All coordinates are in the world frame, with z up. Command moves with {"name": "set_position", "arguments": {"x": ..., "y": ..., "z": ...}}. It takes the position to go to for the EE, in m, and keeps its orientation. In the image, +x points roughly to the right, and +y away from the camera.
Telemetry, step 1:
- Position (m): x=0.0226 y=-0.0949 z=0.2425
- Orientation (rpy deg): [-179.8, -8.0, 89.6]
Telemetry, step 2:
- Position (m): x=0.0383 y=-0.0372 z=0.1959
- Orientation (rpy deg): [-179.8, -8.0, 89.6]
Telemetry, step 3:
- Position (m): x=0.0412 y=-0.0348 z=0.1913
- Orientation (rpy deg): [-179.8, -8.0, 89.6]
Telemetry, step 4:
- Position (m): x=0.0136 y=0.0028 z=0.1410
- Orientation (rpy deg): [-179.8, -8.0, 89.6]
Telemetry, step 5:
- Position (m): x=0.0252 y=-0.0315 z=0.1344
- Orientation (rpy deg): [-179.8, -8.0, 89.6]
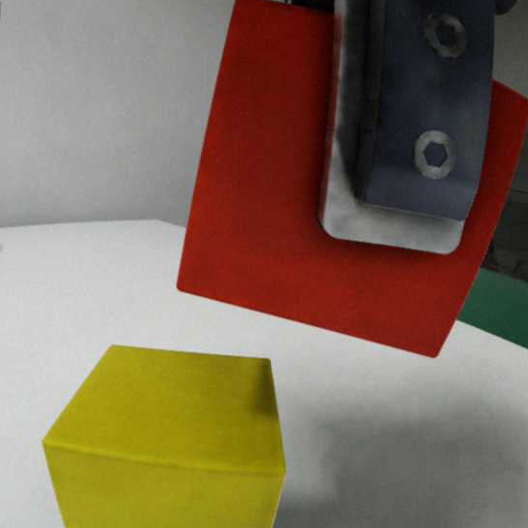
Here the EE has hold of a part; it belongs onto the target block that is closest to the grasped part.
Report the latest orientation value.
[-179.8, -8.0, 89.6]
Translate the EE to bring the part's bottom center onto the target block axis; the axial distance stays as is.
{"name": "set_position", "arguments": {"x": -0.0029, "y": -0.0367, "z": 0.1344}}
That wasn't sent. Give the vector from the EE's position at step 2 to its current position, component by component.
x=-0.0131 y=0.0057 z=-0.0615
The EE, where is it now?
x=0.0252 y=-0.0315 z=0.1344
